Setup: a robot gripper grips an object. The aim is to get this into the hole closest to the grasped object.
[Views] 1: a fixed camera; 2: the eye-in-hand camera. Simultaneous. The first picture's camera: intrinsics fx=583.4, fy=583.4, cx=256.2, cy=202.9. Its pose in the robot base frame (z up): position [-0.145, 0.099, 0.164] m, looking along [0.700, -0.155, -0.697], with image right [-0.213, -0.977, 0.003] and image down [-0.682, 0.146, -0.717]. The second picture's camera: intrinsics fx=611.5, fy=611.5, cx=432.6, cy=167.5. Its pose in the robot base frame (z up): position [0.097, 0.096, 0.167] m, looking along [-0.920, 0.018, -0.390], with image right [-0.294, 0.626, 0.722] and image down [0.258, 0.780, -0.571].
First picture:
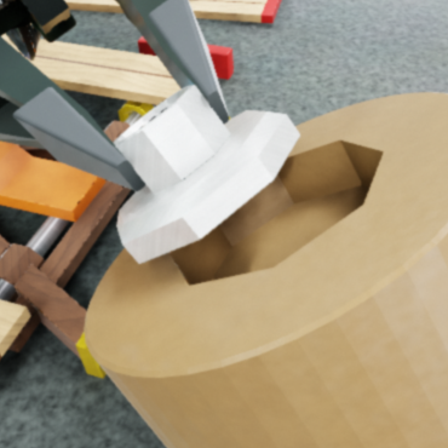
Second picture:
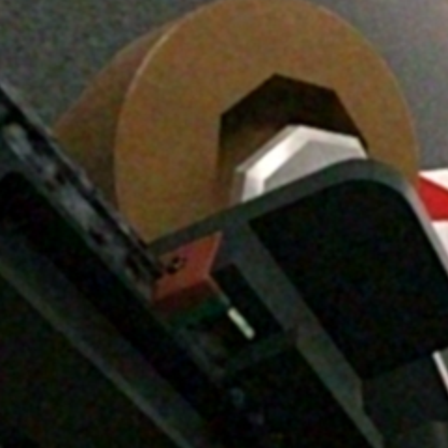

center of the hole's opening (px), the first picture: [272, 205]
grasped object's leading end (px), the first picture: [212, 192]
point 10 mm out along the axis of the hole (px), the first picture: [251, 168]
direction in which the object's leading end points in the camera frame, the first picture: [0.57, 0.76, 0.31]
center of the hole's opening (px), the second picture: [299, 167]
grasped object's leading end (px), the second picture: [304, 215]
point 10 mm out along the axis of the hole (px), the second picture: [320, 165]
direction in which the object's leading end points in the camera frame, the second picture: [-0.73, -0.06, 0.68]
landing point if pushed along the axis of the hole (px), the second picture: [290, 215]
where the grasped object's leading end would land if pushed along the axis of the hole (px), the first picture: [227, 215]
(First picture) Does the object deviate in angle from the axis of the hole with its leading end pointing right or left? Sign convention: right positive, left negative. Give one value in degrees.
6
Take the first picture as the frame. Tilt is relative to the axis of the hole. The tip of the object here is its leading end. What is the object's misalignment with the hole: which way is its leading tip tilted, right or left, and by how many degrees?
Right, 6 degrees
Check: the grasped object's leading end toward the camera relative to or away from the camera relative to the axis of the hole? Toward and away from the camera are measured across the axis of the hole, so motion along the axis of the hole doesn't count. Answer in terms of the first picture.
away
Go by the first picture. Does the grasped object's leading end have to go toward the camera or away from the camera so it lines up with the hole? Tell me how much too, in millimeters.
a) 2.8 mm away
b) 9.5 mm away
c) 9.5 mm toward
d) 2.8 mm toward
c
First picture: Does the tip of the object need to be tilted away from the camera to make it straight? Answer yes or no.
yes
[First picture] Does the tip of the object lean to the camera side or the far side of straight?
It leans to the camera side, by 3°.
